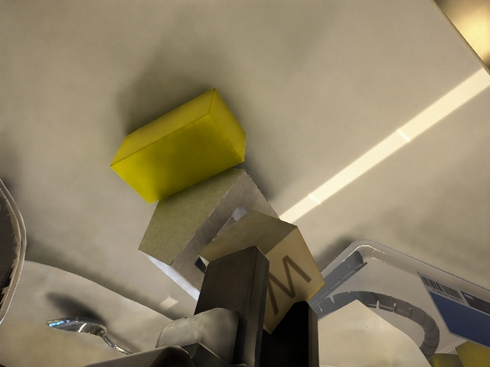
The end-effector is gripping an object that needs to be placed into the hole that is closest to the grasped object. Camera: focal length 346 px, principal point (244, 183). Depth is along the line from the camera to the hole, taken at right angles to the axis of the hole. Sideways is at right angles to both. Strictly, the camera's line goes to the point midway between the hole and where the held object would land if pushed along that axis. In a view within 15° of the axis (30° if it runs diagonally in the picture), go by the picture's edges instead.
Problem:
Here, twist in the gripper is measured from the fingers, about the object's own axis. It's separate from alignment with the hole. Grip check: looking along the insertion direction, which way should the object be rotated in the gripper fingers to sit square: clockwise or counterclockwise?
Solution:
Counterclockwise
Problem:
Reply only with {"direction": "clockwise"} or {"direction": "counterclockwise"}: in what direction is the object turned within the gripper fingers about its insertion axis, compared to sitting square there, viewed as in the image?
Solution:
{"direction": "clockwise"}
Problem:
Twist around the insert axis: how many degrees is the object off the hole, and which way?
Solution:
9°, clockwise
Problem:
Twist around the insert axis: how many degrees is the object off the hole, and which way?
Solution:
9°, clockwise
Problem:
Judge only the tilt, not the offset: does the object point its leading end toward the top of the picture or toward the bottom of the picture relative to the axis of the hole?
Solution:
Up
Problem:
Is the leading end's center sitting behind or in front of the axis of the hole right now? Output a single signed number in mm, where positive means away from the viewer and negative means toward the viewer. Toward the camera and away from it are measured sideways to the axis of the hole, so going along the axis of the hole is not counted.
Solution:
-10.8
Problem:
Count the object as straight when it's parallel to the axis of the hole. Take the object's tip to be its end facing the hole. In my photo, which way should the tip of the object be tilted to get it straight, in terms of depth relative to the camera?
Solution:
Toward the camera
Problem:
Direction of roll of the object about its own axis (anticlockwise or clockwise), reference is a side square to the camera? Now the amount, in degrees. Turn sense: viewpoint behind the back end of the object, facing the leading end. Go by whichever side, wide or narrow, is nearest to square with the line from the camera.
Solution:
Clockwise, 20°
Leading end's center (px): (241, 255)
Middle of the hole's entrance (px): (238, 254)
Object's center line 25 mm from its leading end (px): (276, 279)
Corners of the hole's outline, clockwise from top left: (239, 203), (274, 247), (237, 305), (194, 264)
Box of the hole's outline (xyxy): [194, 203, 274, 305]
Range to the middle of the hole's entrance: 16.7 cm
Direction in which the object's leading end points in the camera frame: [-0.53, -0.17, 0.83]
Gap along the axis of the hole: 13.2 mm
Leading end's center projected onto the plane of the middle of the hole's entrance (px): (222, 248)
